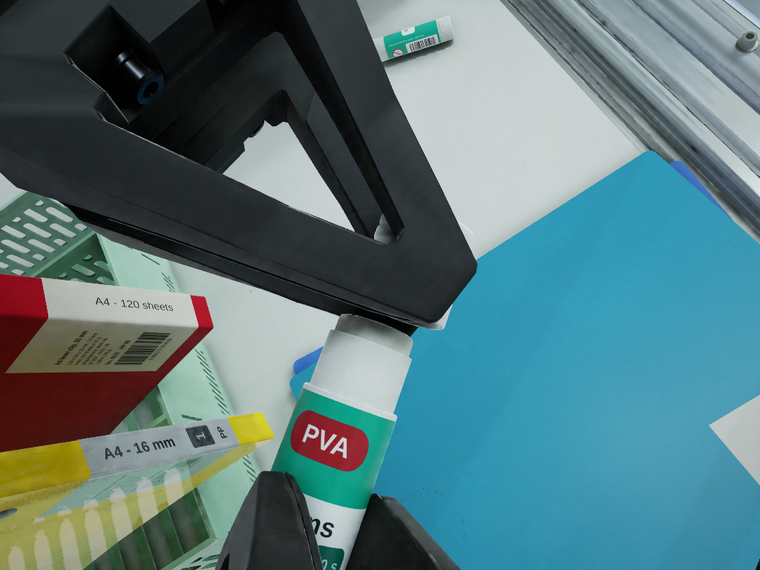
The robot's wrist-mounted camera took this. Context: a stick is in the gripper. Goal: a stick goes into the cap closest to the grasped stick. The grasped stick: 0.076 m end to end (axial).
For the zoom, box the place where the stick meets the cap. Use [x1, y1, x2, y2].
[180, 130, 530, 480]
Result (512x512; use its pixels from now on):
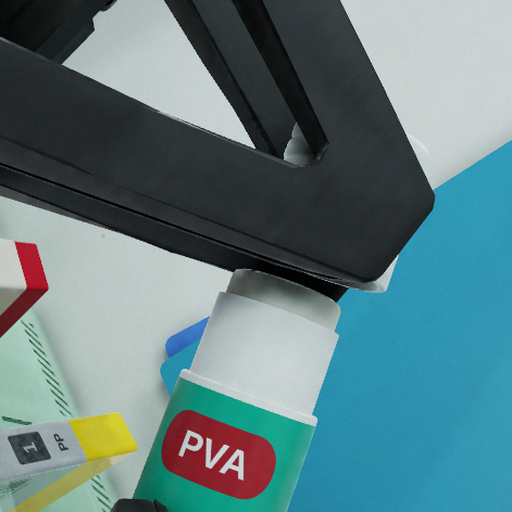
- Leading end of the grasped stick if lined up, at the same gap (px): (307, 293)
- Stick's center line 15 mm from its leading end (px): (250, 392)

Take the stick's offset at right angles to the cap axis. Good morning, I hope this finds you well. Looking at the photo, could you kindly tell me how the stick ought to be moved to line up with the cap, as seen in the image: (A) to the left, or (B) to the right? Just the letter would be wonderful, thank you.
B
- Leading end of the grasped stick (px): (288, 287)
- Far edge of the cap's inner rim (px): (313, 275)

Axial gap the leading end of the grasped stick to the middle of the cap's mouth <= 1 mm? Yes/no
No
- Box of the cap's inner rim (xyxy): [257, 242, 379, 290]

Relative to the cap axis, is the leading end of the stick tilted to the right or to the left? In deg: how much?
0 deg
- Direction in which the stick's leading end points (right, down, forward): [0.34, -0.92, 0.19]
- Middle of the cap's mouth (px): (317, 267)
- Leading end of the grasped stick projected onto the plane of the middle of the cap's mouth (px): (298, 260)
